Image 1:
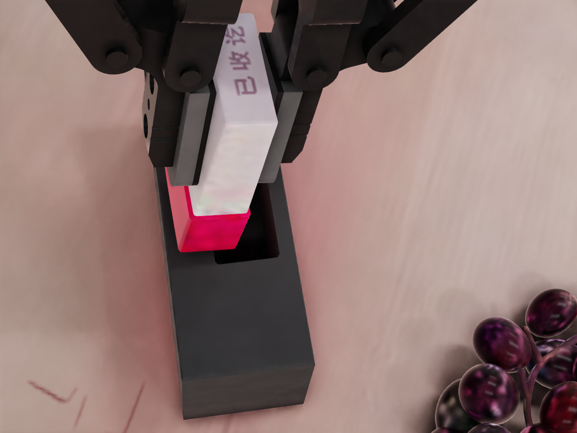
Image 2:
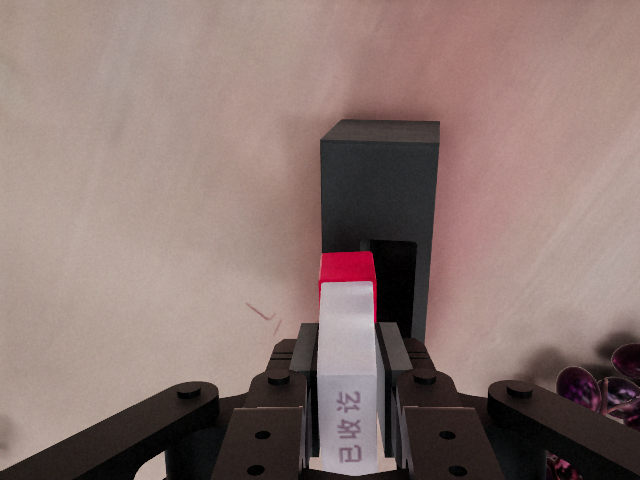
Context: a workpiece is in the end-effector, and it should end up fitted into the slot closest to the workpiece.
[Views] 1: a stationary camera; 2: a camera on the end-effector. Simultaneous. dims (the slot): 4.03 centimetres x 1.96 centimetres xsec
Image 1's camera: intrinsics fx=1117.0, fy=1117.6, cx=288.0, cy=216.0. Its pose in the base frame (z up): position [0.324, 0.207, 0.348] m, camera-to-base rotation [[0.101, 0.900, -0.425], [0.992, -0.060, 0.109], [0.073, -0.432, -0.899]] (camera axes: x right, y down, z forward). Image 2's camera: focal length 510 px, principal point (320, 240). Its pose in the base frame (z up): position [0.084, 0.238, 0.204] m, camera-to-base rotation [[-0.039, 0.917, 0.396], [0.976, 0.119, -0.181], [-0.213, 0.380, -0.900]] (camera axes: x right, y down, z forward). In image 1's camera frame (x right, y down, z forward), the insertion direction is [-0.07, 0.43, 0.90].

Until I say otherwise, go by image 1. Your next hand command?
Tilt the workpiece's back end 10° left and 3° to the near side, pivoting on its leading end. Shift the workpiece 12 mm right and 3 mm to the far side. Then slide it straight in.

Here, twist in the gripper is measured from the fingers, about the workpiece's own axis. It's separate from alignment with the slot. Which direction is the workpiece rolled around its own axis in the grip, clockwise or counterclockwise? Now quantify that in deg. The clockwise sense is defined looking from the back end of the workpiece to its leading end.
1° counterclockwise
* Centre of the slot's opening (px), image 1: (238, 201)
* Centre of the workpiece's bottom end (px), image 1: (197, 193)
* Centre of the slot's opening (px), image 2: (386, 291)
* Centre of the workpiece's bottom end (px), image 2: (347, 301)
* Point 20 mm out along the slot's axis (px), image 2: (380, 320)
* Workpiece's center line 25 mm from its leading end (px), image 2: (348, 340)
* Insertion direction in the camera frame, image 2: [0.21, -0.38, 0.90]
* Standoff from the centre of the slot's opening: 9 mm
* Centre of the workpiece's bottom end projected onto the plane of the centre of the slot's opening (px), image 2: (351, 289)
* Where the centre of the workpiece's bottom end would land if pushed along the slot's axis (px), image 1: (197, 207)
